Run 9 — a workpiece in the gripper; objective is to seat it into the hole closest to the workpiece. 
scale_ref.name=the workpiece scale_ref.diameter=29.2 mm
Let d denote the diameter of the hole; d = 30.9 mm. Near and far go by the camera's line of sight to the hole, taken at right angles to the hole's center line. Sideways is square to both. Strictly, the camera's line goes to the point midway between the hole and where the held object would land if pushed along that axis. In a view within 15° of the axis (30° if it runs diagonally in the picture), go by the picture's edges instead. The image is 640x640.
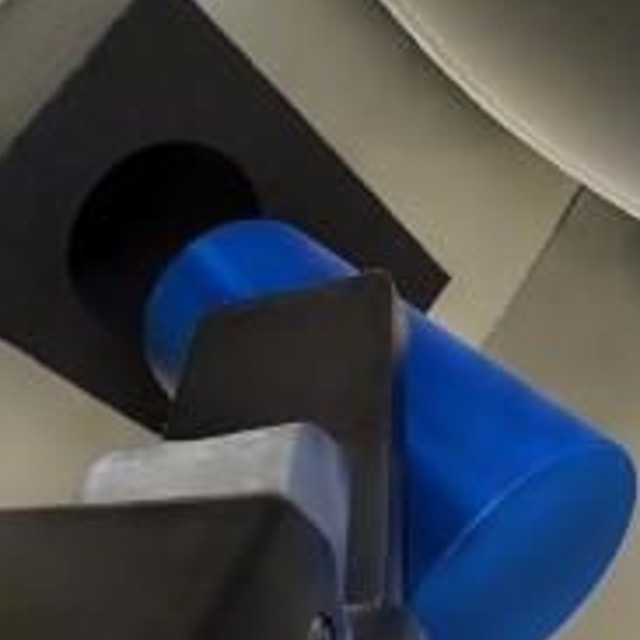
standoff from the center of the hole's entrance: 9 mm
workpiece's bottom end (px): [238, 314]
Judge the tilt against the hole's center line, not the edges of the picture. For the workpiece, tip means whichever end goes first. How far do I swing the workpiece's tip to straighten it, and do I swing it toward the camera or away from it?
2°, toward the camera
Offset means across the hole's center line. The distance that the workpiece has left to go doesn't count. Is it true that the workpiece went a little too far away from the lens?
Yes
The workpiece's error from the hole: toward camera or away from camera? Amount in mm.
Away from camera, 10 mm.
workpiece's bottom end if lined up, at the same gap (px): [198, 267]
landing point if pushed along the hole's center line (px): [209, 292]
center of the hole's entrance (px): [170, 246]
